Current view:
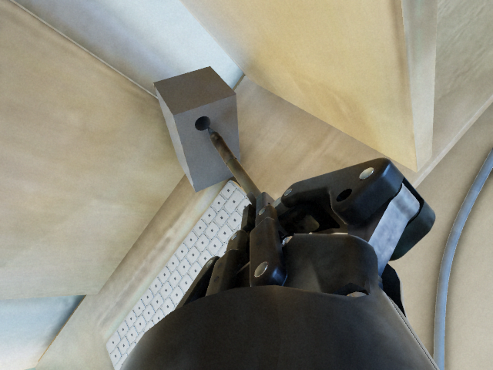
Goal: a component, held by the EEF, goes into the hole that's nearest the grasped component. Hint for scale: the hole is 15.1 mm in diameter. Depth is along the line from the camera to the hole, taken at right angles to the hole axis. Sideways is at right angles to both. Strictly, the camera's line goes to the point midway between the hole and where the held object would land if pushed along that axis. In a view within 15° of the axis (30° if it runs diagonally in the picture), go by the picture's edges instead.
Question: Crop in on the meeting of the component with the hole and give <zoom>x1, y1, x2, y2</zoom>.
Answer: <zoom>150, 100, 250, 200</zoom>
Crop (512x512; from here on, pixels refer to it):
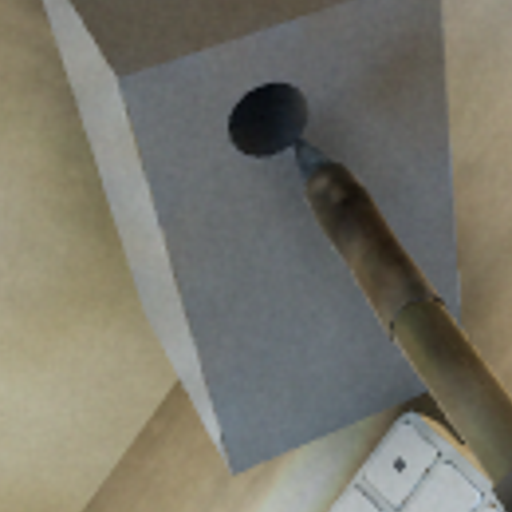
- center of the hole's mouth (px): x=269, y=120
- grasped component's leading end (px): x=298, y=142
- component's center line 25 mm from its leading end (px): x=356, y=226
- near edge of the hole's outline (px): x=248, y=91
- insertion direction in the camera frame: [-0.48, -0.68, 0.55]
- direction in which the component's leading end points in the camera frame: [-0.47, -0.68, 0.56]
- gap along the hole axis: 1 mm
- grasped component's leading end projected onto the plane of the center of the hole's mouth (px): x=296, y=139
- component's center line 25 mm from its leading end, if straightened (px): x=358, y=225
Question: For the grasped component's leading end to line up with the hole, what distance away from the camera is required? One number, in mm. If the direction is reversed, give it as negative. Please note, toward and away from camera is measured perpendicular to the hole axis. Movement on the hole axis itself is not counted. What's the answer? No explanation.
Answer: -7
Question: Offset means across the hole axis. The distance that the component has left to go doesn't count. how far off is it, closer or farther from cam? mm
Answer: farther, 7 mm
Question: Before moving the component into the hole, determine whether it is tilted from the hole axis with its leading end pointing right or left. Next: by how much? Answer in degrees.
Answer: 1° right
